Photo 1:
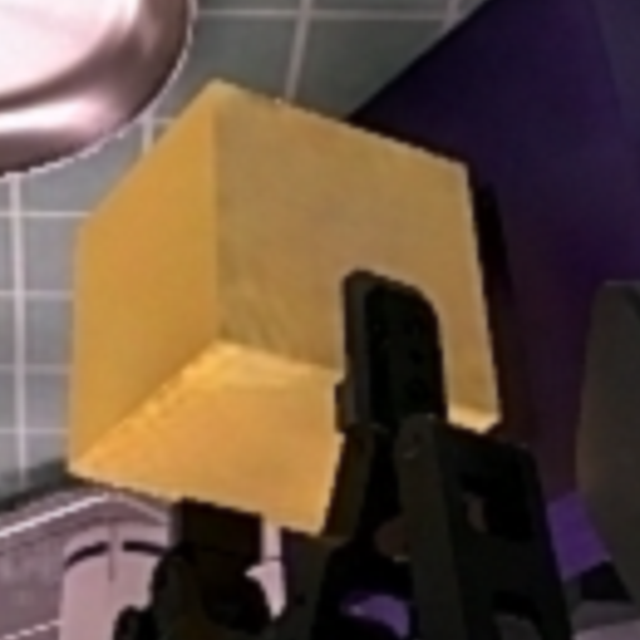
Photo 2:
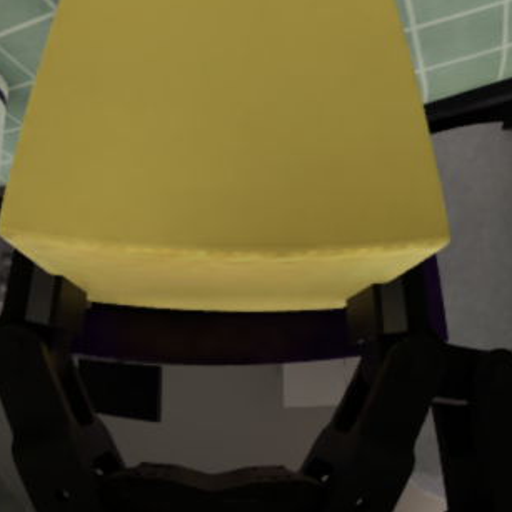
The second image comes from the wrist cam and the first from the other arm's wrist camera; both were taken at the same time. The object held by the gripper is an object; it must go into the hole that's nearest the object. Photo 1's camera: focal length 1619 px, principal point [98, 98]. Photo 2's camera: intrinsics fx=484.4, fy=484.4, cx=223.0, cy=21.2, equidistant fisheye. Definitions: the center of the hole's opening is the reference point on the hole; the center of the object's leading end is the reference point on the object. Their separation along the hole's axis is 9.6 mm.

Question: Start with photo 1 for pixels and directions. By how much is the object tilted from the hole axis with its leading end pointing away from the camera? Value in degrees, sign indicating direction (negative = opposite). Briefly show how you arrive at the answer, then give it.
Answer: If it were straight, the object would be seen about 53° from end-on
It's seen about 57° from end-on
Its back end leans 57 - 53 = 4° away from the camera, so its leading end points toward the camera
Answer: -4
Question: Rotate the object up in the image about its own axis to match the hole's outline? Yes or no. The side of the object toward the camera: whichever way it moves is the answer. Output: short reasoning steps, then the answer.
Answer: Across its leading end, its midline runs from [379, 235] to [403, 482]
Matched to the hole, that would run from [377, 237] to [405, 481]
So it's rolled about 2° down in the image
Answer: Yes
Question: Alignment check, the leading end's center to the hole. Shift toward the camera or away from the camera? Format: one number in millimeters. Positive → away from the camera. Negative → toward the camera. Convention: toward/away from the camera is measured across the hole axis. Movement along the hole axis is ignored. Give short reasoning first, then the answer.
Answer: Photo 1: leading end at [390, 352], hole at [412, 366]
Photo 2: leading end at [218, 200], hole at [206, 208]
Let g be the gap along the axis, d the offset away from photo 1's camera, and s the offset downward in photo 1
s ≈ -1.5 mm
In photo 1 it looks 5.9 mm out along the axis: 0.79 g + 0.61 d = 5.9
In photo 2 it looks 3.2 mm across the axis (right is positive): -0.89 d - 0.46 s = 3.2
Solving: g = 9.6 mm, d = -2.8 mm
Answer: 2.8
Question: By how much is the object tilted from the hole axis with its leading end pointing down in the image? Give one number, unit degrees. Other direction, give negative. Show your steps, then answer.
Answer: Leading end at [390, 352]
50 mm back along its center line: [214, 298]
If it were straight, that would be at [222, 294]
The difference has a component of 5.9 px down in the image
At about 4.34 px/mm, that's 5.9 / 4.34 = 1.4 mm
Its back end leans asin(1.4 / 50) = 2° that way, so its leading end points up in the image
Answer: -2
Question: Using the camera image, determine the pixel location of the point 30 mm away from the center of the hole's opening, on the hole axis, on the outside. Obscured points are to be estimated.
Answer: [315, 333]
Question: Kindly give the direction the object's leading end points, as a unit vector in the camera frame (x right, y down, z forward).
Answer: [0.88, 0.31, 0.35]
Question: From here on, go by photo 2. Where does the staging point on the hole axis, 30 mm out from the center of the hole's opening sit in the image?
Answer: [213, 173]
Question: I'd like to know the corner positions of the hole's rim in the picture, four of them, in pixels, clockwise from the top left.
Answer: [103, 109], [308, 118], [326, 311], [80, 307]
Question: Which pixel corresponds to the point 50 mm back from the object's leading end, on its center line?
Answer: [224, 118]
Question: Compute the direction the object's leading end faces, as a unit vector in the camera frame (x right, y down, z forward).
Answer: [-0.03, 0.66, 0.75]
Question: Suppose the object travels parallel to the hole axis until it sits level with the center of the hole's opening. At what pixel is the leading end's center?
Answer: [216, 210]
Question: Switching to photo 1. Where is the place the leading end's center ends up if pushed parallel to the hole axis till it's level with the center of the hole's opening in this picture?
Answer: [421, 362]
